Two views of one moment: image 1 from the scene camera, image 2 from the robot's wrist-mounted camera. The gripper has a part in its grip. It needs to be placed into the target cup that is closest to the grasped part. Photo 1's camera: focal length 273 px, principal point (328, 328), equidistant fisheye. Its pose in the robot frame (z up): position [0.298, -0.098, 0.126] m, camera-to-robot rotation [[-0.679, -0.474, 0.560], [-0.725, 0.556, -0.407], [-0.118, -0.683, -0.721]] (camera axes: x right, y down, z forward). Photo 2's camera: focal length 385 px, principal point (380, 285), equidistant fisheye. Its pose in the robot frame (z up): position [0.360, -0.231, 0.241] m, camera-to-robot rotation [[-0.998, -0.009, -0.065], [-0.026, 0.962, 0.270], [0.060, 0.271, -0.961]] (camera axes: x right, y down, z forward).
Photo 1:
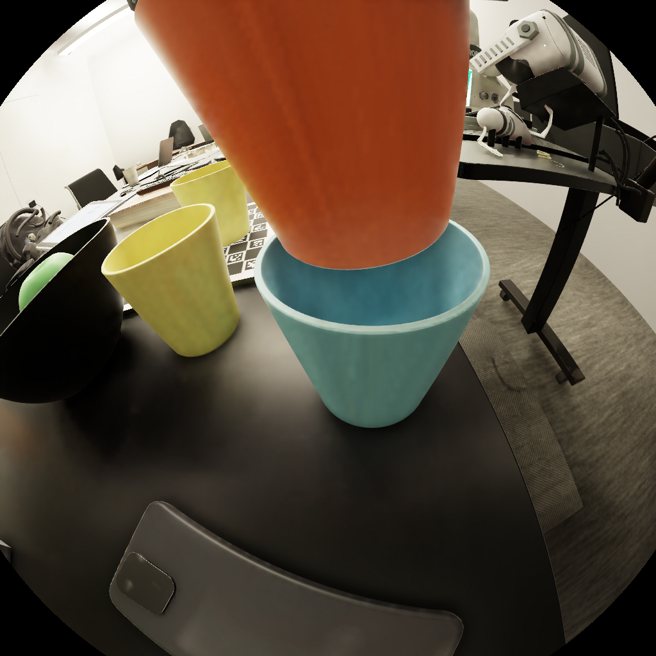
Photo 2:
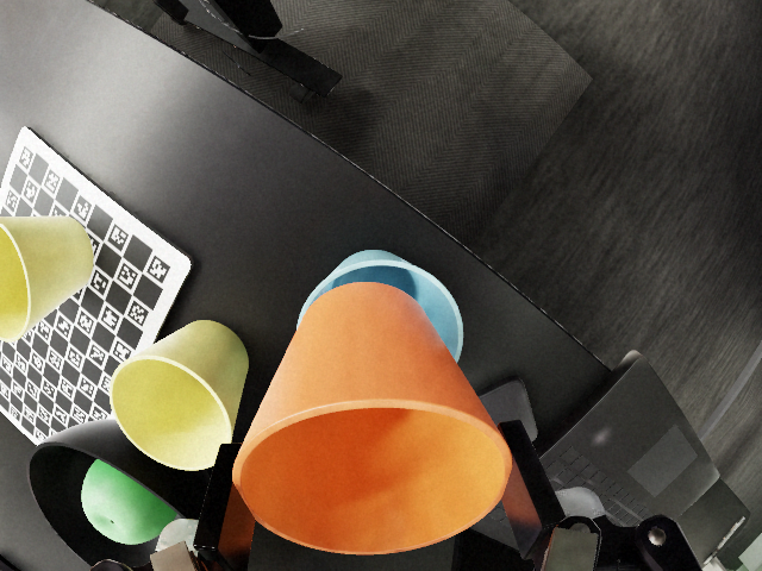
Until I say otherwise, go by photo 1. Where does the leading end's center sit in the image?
(362, 215)
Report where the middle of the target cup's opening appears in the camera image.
(371, 244)
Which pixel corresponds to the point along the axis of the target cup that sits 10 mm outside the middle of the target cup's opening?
(370, 216)
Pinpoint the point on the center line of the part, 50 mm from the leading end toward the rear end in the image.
(327, 67)
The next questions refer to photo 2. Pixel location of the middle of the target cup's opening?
(380, 343)
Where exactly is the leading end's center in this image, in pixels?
(364, 340)
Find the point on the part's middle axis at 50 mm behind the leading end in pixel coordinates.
(369, 423)
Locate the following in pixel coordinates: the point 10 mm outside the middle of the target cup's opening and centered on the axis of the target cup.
(382, 352)
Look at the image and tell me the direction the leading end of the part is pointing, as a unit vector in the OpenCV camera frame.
[-0.07, -0.44, 0.90]
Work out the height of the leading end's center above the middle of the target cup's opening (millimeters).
6.8 mm
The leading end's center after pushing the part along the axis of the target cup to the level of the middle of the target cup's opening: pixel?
(364, 333)
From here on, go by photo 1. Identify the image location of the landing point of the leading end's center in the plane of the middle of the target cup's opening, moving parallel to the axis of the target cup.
(363, 232)
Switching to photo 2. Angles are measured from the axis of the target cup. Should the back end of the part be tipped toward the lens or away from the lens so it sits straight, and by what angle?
Toward the lens, 10°
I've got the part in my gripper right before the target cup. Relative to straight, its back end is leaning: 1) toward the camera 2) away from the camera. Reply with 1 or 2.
2
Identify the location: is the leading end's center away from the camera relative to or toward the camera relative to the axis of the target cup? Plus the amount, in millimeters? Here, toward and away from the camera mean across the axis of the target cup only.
Toward, 5.4 mm
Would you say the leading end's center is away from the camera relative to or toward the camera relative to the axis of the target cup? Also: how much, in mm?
Toward, 5.4 mm
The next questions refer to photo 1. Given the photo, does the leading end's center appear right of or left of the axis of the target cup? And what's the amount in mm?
Left, 2.6 mm
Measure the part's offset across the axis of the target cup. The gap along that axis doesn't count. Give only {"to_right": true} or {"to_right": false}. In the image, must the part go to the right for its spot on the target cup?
{"to_right": true}
